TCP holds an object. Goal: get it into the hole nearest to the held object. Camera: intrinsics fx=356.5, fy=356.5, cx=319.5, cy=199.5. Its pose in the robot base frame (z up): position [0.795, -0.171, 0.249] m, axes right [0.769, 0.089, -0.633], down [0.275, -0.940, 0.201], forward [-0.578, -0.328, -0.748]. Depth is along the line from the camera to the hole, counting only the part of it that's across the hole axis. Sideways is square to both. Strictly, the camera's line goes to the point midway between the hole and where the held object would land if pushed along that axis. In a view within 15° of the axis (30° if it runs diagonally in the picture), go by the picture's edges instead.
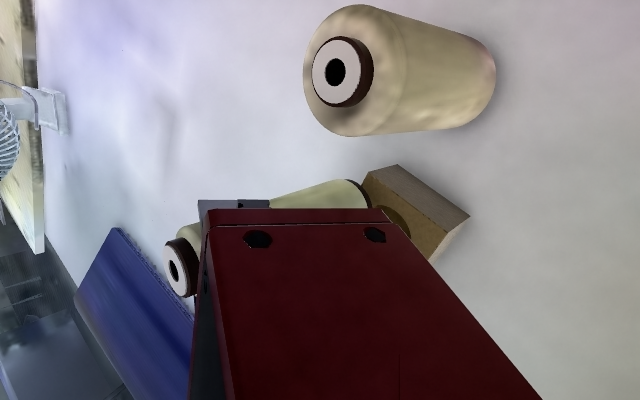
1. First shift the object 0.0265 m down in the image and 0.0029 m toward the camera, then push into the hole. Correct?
Not yet. Tilt the object's rear end 7° toward the camera, pivoting on its leading end. Then make that move, and push it straight in.
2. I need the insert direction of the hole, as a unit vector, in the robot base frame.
[0.00, 0.00, -1.00]
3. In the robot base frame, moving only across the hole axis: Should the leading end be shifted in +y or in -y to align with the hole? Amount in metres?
-y, 0.0187 m
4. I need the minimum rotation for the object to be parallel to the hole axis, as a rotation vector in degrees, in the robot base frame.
[-3, 6, 0]
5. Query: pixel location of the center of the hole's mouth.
(381, 236)
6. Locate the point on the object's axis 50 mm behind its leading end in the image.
(292, 228)
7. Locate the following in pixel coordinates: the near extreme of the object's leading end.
(369, 197)
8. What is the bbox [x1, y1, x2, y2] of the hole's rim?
[354, 204, 411, 267]
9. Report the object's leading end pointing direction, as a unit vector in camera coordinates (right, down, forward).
[0.72, -0.22, 0.66]
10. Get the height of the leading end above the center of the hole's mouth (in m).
0.0148 m
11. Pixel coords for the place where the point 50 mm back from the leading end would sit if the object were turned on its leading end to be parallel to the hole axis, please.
(299, 226)
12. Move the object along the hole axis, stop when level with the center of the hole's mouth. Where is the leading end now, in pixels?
(361, 203)
